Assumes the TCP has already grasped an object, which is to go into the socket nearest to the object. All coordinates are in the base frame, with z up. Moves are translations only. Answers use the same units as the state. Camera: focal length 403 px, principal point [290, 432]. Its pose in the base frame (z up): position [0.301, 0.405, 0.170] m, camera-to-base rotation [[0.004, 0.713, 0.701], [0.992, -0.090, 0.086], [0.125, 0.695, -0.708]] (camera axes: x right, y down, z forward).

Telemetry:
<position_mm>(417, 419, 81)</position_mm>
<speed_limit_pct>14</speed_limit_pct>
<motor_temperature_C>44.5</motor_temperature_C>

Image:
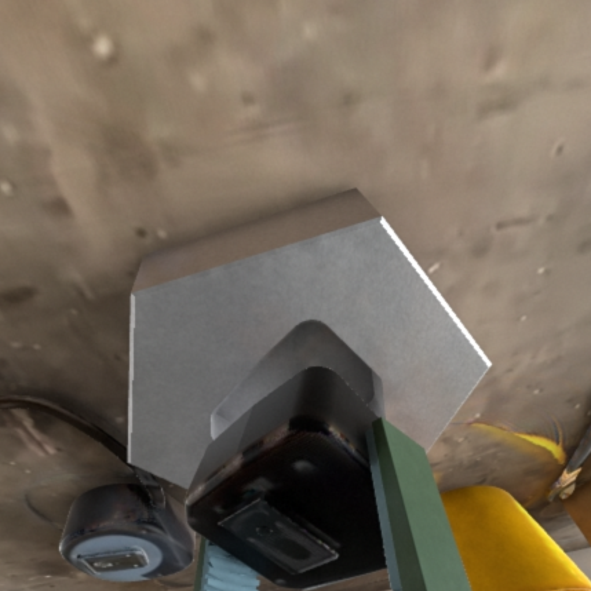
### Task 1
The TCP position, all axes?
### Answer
(417, 419, 81)
